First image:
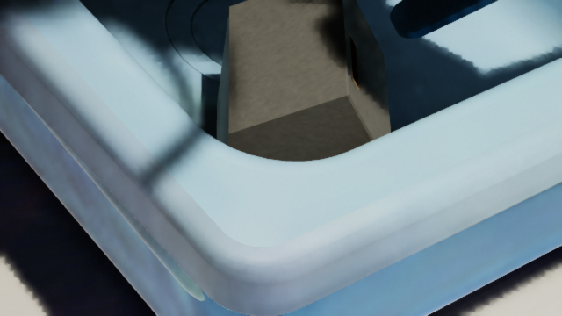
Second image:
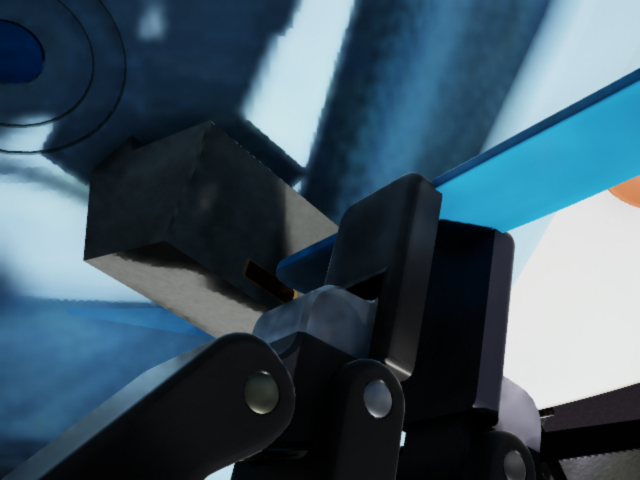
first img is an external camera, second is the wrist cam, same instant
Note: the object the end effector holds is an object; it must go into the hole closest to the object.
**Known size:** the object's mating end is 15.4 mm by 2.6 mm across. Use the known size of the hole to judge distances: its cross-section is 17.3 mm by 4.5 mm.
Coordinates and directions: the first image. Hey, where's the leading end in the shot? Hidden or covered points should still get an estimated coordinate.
(393, 26)

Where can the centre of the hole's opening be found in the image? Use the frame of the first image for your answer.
(354, 61)

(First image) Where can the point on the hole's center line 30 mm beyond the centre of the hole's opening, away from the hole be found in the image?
(460, 26)

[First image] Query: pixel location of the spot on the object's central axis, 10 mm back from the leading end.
(427, 10)

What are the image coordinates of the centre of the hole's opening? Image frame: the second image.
(270, 283)

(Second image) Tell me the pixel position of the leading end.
(293, 284)

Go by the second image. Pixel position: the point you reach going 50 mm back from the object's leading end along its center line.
(441, 213)

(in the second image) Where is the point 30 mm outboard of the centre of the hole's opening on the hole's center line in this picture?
(363, 268)

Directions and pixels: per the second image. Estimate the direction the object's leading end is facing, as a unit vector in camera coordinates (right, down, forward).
[-0.57, 0.31, 0.76]

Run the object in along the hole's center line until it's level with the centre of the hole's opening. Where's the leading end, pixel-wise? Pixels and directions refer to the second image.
(256, 290)

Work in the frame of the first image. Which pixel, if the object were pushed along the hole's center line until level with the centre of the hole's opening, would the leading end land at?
(348, 41)

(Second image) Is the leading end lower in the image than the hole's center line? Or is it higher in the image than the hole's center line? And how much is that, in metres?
lower, 0.0011 m

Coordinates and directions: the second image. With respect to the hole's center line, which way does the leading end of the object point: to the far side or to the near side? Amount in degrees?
far side, 11 degrees

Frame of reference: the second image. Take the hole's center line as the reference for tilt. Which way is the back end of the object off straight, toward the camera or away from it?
Toward the camera, by 11°.

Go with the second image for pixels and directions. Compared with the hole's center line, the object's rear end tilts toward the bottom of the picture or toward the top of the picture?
up

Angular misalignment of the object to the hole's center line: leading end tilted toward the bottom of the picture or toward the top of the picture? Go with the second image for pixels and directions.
down

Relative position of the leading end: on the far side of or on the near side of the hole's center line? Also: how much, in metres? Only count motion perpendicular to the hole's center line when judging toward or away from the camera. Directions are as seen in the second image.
near side, 0.0053 m
